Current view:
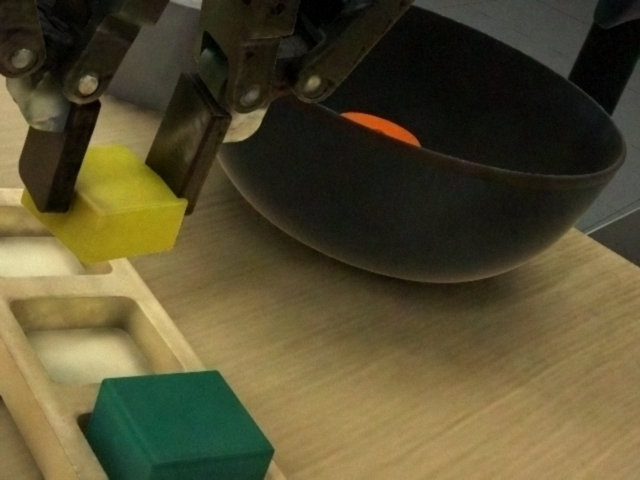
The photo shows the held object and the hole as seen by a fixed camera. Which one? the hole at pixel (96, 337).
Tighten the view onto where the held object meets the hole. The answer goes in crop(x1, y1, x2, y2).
crop(0, 100, 340, 440)
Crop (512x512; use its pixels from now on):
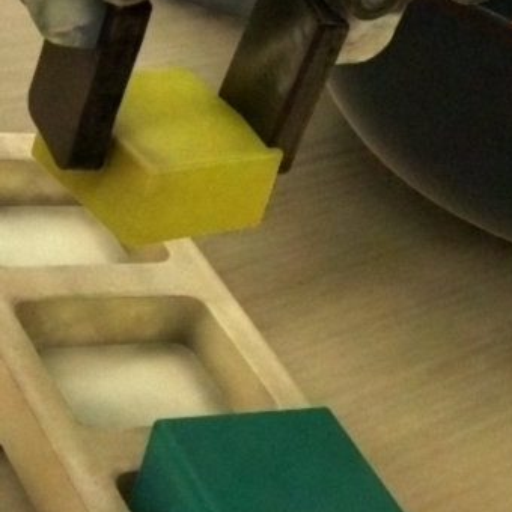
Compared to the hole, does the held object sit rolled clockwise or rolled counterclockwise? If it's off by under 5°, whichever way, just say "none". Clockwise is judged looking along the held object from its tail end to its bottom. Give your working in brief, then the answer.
Across its bottom, its midline runs from [75, 201] to [210, 181]
Matched to the hole, that would run from [66, 190] to [220, 192]
So it's rolled about 14° counterclockwise
Final answer: Counterclockwise
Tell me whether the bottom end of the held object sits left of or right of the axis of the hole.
Left
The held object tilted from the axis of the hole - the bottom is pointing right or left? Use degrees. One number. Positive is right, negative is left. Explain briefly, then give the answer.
Bottom at [145, 191]
10 mm back along its center line: [159, 146]
If it were straight, that would be at [158, 145]
The difference has a component of 1.3 px right
At about 5.49 px/mm, that's 1.3 / 5.49 = 0.2 mm
Its tail end leans asin(0.2 / 10) = 1° that way, so its bottom points left
Final answer: -1
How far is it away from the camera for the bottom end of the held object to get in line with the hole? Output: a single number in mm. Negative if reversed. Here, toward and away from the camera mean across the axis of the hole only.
-18.6
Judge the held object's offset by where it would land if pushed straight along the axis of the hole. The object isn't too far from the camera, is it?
Yes, it is.
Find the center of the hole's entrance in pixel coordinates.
[145, 357]
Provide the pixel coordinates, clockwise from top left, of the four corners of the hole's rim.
[7, 301], [200, 294], [285, 414], [82, 431]
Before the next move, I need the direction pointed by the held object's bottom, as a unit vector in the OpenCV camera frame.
[-0.34, 0.83, 0.45]
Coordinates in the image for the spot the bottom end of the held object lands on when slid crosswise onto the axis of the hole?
[176, 251]
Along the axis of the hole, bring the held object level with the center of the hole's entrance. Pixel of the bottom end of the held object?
[116, 295]
